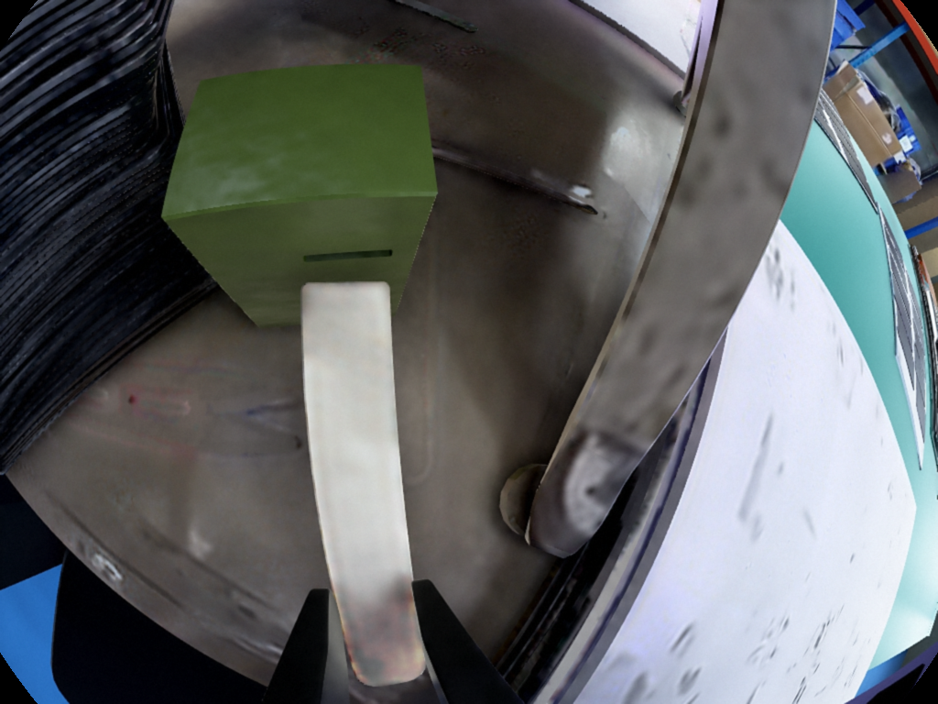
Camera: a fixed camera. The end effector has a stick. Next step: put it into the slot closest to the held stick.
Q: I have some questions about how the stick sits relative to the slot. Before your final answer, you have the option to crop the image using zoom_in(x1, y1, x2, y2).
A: zoom_in(100, 160, 610, 670)
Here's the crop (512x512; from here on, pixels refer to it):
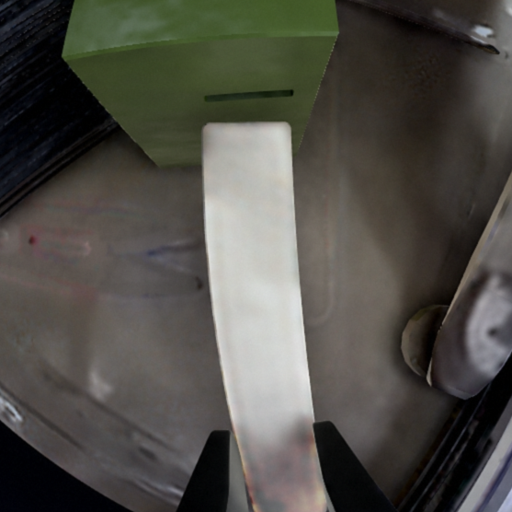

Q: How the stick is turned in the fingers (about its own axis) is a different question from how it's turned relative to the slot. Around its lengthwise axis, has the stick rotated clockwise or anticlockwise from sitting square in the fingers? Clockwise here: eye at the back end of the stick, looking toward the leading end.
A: clockwise

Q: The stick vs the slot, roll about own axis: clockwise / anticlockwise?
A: clockwise

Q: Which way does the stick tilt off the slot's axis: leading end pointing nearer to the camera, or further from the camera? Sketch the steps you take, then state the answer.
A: If it were straight, the stick would be seen about 69° from end-on
It's seen about 77° from end-on
Its back end leans 77 - 69 = 8° further from the camera, so its leading end points nearer to the camera
So: nearer

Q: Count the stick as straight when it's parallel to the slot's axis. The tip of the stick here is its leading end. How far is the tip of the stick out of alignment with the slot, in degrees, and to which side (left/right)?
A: 2 degrees, right

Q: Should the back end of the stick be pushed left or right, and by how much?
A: Right, 2°
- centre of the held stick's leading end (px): (246, 122)
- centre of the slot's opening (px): (248, 95)
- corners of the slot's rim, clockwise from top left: (203, 95), (294, 89), (292, 96), (205, 102)
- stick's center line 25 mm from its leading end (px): (251, 249)
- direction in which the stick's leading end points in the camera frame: [-0.06, -1.00, 0.04]
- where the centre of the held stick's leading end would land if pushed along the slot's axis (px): (245, 95)
